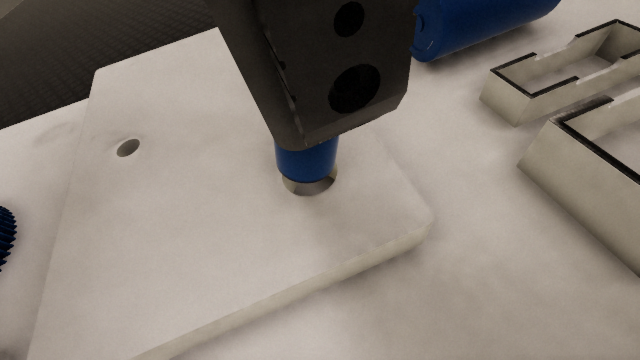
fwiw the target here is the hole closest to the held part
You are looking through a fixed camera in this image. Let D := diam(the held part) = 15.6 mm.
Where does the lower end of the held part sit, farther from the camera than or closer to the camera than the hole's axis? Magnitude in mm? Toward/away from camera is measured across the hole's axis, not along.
Closer, 4.7 mm

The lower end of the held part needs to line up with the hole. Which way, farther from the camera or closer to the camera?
Farther

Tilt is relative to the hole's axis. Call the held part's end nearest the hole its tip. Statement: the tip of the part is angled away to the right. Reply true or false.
false

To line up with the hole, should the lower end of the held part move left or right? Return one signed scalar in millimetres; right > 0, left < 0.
0.0
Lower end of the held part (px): (305, 160)
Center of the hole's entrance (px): (309, 171)
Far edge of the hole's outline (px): (302, 152)
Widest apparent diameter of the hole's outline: 56 px
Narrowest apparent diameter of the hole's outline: 44 px
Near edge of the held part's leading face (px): (313, 184)
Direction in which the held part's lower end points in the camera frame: [-0.06, 0.59, 0.80]
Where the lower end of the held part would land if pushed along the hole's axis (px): (313, 183)
